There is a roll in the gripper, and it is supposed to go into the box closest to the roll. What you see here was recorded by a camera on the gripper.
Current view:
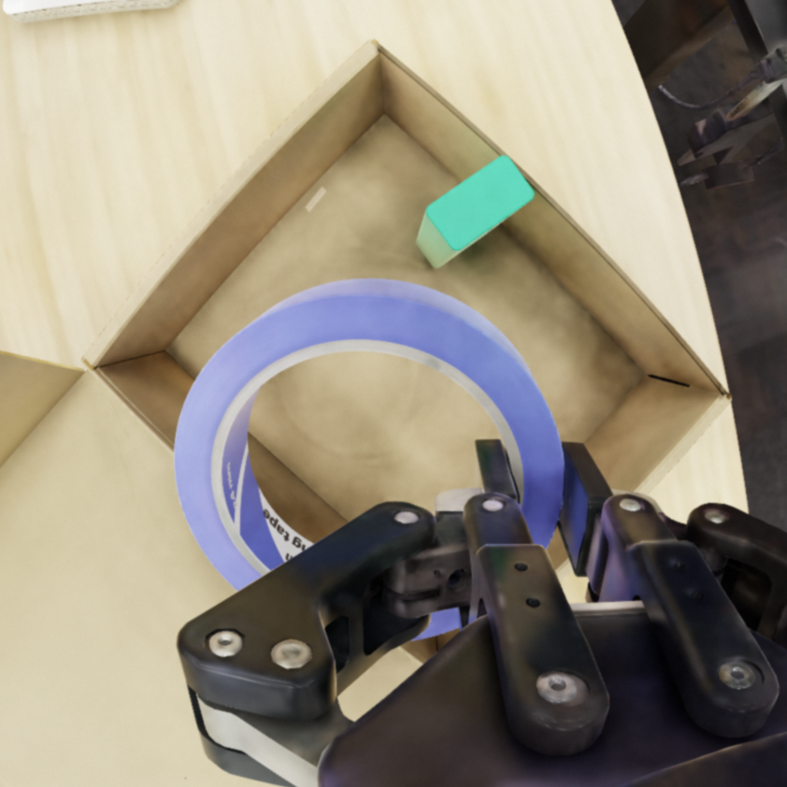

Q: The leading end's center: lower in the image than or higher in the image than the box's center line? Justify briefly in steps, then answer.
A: Leading end at [373, 453], box at [410, 381]
Gap along the axis ≈ 16.6 mm
Pushed straight in, it lands at [375, 441]
Its miss has a component of 59.9 px toward the bottom of the picture
Scale that way ≈ 3.12 px/mm
Offset = 59.9 / 3.12 = 19.2 mm
Answer: Lower
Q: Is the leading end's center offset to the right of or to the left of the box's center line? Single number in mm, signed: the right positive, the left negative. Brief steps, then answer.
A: Leading end at [373, 453], box at [410, 381]
Gap along the axis ≈ 16.6 mm
Pushed straight in, it lands at [375, 441]
Its miss has a component of 36.0 px to the left
Scale that way ≈ 3.17 px/mm
Offset = 36.0 / 3.17 = 11.4 mm
Answer: -11.4
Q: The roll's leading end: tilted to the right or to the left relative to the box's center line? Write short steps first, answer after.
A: Leading end at [373, 453]
20 mm back along its center line: [366, 485]
If it were straight, that would be at [370, 472]
The difference has a component of 3.8 px to the left
At about 3.82 px/mm, that's 3.8 / 3.82 = 1.0 mm
Its rear end leans asin(1.0 / 20) = 3° that way, so its leading end points to the right
Answer: Right
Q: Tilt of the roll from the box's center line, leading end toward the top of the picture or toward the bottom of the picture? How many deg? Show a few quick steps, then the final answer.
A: Leading end at [373, 453]
20 mm back along its center line: [366, 485]
If it were straight, that would be at [370, 472]
The difference has a component of 13.7 px toward the bottom of the picture
At about 3.66 px/mm, that's 13.7 / 3.66 = 3.7 mm
Its rear end leans asin(3.7 / 20) = 11° that way, so its leading end points toward the top of the picture
Answer: 11° up
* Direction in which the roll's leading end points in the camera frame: [0.00, -0.29, 0.96]
